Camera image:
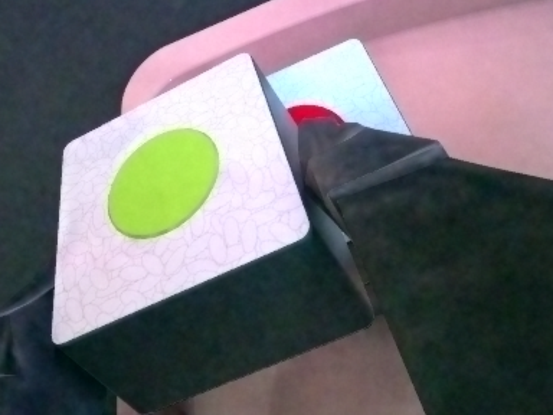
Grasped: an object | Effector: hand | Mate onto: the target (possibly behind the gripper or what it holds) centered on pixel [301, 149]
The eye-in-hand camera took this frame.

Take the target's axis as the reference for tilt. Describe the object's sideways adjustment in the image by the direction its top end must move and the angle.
Right, 5°
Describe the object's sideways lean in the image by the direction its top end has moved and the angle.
Left, 5°
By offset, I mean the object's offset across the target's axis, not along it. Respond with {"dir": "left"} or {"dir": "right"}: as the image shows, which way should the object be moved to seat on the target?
{"dir": "right"}
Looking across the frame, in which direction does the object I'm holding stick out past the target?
To the left.
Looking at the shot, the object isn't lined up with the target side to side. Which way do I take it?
Right
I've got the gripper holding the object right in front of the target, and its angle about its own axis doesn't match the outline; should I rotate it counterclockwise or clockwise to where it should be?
Rotate it 2° clockwise.
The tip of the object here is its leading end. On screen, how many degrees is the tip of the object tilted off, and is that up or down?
14°, down
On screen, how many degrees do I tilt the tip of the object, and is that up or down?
14°, up
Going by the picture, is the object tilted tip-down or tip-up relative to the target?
tip-down
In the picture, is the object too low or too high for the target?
It's too low in the picture.
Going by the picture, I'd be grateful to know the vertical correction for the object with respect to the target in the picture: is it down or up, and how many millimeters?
Up, 21 mm
